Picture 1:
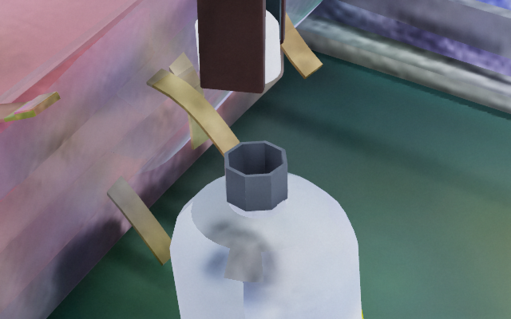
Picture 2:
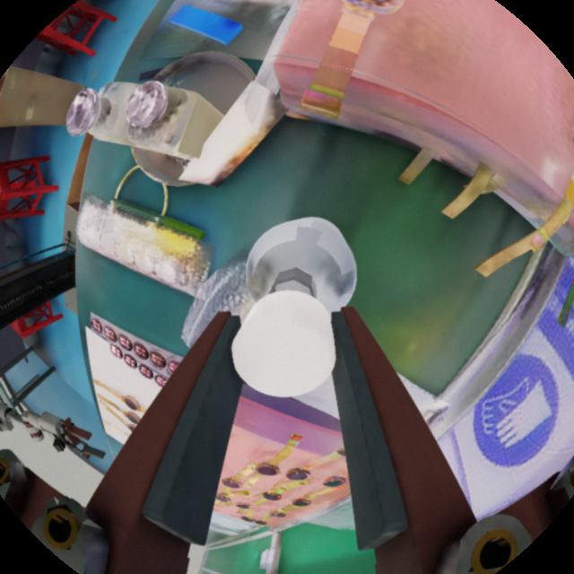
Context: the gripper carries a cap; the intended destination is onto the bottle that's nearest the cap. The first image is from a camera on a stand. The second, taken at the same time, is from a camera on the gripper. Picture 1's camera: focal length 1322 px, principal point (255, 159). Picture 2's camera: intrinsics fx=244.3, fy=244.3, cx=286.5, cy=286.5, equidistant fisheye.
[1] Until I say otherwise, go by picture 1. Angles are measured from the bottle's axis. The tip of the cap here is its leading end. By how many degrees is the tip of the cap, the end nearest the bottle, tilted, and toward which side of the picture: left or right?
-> 2° to the left

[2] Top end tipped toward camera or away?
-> away

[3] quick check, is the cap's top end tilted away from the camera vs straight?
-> yes

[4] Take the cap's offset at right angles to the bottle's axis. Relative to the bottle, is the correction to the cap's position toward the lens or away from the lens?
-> Toward the lens

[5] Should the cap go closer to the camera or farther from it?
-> Closer

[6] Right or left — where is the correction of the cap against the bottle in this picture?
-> Right
